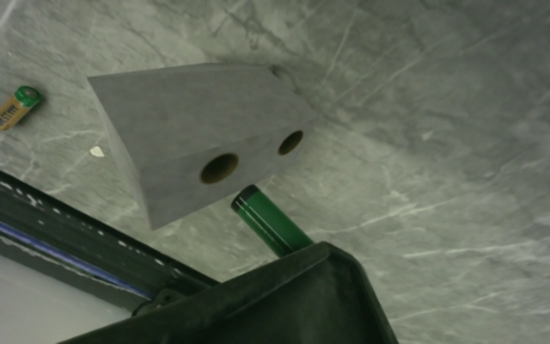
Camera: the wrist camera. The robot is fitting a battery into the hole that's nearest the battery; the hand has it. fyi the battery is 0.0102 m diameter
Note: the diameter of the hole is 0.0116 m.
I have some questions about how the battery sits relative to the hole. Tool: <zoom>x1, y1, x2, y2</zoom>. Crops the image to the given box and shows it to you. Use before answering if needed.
<zoom>150, 110, 320, 280</zoom>
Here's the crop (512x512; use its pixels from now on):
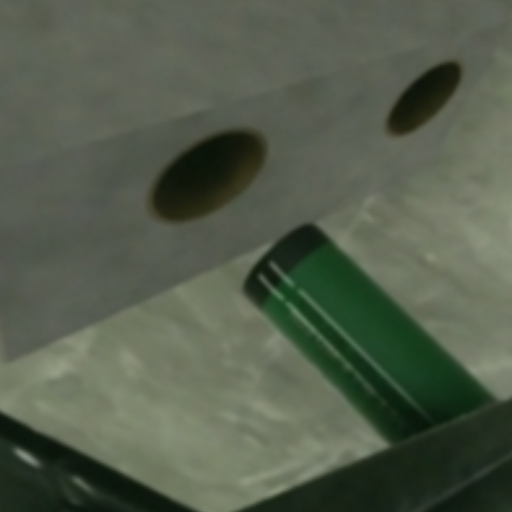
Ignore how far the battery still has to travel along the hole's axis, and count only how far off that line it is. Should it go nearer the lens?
Yes
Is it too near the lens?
No
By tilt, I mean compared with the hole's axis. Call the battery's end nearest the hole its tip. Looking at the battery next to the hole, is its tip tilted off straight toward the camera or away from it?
Its tip is tilted off toward the camera.
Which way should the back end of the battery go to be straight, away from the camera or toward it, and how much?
Toward the camera, 6 degrees.
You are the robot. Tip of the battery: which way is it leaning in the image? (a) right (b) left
b
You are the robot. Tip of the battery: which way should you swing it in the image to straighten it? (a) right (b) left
a
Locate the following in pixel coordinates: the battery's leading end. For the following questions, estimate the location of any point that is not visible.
(275, 255)
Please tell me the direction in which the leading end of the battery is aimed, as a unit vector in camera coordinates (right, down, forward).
[-0.72, -0.66, 0.22]
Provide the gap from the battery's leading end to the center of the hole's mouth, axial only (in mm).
7.5
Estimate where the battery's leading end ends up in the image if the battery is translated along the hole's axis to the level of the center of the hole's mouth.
(235, 202)
